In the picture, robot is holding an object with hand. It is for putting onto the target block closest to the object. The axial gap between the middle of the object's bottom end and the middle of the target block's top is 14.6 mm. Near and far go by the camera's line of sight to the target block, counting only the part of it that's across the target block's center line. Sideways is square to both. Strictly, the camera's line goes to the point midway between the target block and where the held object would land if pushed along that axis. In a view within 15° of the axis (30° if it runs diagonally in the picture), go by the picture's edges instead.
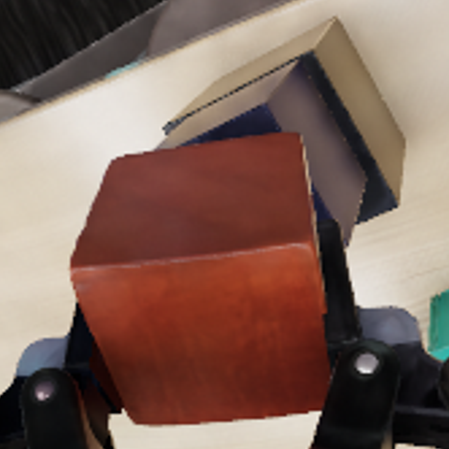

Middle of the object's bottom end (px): [222, 222]
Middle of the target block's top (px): [236, 210]
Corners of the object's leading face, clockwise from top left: [110, 154], [300, 126], [325, 280], [156, 301]
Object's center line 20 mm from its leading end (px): [218, 267]
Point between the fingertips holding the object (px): [218, 250]
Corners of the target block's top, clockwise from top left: [129, 169], [266, 103], [350, 248], [210, 299]
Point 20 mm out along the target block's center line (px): [216, 242]
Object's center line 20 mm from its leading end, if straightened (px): [198, 259]
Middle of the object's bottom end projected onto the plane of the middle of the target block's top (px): [237, 200]
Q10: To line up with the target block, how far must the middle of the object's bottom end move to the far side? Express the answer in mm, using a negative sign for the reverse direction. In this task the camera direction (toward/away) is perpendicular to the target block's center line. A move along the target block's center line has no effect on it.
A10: 3.1
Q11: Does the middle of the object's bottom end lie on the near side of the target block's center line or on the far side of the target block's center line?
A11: Near side
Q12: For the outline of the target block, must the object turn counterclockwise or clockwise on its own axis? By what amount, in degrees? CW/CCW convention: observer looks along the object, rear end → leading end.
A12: Counterclockwise, 21 degrees
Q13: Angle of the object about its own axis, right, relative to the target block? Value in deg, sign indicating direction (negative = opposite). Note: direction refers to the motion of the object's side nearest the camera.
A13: 21
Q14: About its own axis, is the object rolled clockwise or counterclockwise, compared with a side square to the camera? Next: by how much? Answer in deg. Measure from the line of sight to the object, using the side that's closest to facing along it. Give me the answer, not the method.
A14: Counterclockwise, 15 degrees
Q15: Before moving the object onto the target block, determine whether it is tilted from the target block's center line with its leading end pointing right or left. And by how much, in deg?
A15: Left, 15 degrees
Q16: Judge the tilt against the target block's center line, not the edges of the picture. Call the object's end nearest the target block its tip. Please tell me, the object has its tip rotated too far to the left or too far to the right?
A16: Too far to the left.
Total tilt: 15 degrees
